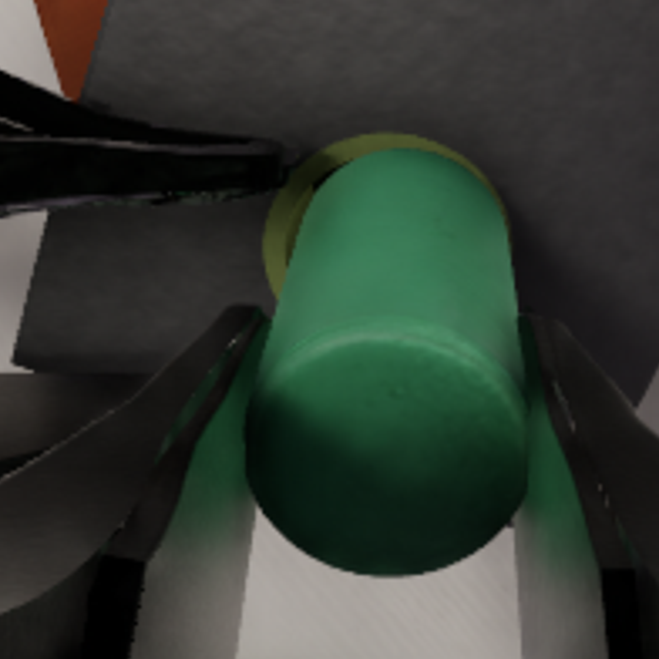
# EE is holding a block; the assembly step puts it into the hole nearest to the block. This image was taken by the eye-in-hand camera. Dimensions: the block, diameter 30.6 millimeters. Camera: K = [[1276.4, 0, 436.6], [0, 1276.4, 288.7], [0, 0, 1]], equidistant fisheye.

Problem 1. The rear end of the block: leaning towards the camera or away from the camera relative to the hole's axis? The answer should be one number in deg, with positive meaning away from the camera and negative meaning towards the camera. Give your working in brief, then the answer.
Leading end at [403, 246]
50 mm back along its center line: [391, 406]
If it were straight, that would be at [391, 435]
The difference has a component of 27.8 px towards the camera
At about 7.67 px/mm, that's 27.8 / 7.67 = 3.6 mm
Its rear end leans asin(3.6 / 50) = 4° that way, so its leading end points away from the camera
Final answer: -4
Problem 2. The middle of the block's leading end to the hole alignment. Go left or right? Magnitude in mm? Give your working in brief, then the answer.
Leading end at [403, 246], hole at [387, 252]
Gap along the axis ≈ 5.4 mm
Pushed straight in, it lands at [404, 231]
Its miss has a component of 15.1 px right
Scale that way ≈ 6.69 px/mm
Offset = 15.1 / 6.69 = 2.3 mm
Final answer: 2.3 mm left
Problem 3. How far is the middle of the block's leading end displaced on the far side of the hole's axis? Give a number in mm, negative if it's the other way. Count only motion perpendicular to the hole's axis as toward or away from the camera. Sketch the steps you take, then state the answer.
Leading end at [403, 246], hole at [387, 252]
Gap along the axis ≈ 5.4 mm
Pushed straight in, it lands at [404, 231]
Its miss has a component of 22.6 px towards the camera
Scale that way ≈ 6.09 px/mm
Offset = 22.6 / 6.09 = 3.7 mm
Final answer: -3.7
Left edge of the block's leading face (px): [298, 238]
